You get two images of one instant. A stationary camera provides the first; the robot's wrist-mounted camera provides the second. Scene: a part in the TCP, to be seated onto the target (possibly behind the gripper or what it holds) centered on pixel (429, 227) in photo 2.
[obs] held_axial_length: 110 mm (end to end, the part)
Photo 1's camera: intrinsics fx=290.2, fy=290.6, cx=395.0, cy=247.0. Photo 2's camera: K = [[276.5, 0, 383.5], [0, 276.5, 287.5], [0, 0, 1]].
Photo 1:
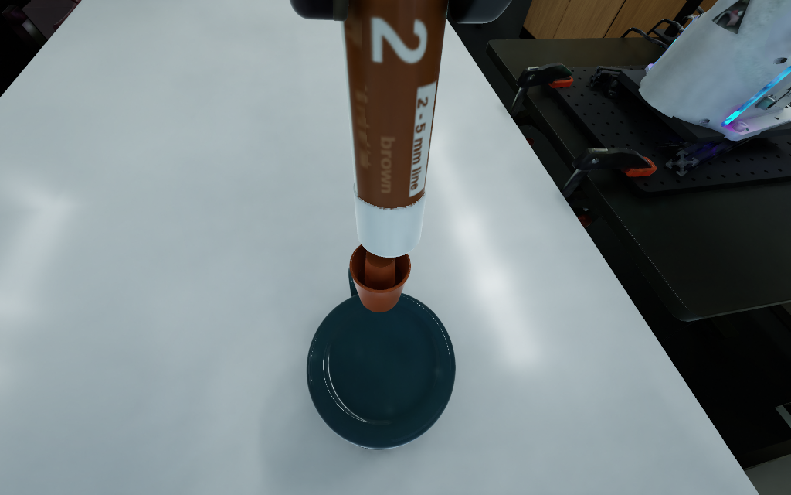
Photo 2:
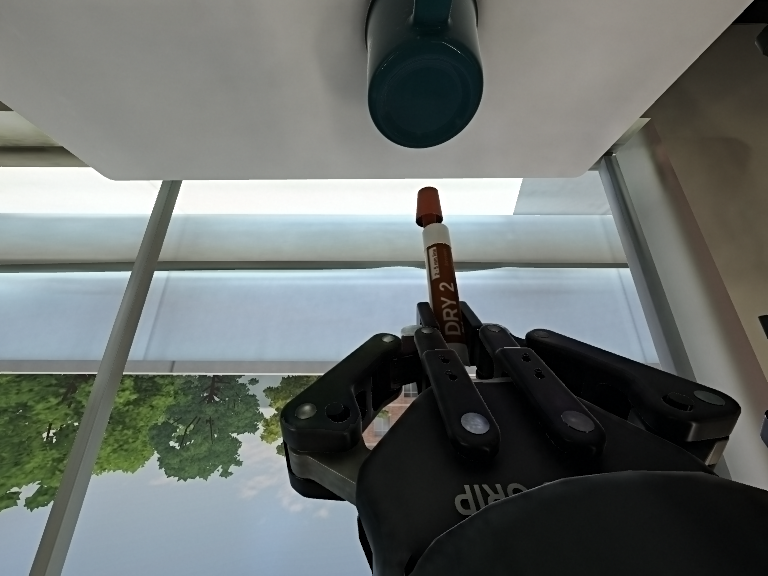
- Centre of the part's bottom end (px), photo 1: (389, 235)
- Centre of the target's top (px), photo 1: (380, 254)
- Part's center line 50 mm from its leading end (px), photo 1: (394, 8)
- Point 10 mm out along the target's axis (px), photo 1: (381, 235)
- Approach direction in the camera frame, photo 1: [-0.06, 0.53, 0.84]
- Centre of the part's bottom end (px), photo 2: (435, 231)
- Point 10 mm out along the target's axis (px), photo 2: (430, 240)
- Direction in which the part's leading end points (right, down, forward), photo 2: [-0.01, -0.87, 0.50]
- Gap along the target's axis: 0.47 cm
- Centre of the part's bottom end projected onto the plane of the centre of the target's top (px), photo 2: (434, 225)
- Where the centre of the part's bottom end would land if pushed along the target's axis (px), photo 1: (388, 244)
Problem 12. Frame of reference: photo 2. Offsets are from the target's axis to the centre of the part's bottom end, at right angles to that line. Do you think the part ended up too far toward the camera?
Yes
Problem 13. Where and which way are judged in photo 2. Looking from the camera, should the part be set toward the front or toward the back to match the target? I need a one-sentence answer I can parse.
It should be set toward the back.
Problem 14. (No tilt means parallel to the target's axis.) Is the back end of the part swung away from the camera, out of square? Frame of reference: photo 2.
No
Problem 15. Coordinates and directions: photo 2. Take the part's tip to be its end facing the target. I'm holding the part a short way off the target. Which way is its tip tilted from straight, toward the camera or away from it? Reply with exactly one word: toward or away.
away
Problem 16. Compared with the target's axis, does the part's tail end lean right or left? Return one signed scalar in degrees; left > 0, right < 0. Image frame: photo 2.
-3
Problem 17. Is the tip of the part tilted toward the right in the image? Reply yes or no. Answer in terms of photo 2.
no
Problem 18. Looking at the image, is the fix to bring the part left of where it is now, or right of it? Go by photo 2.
The fix is to bring it left.
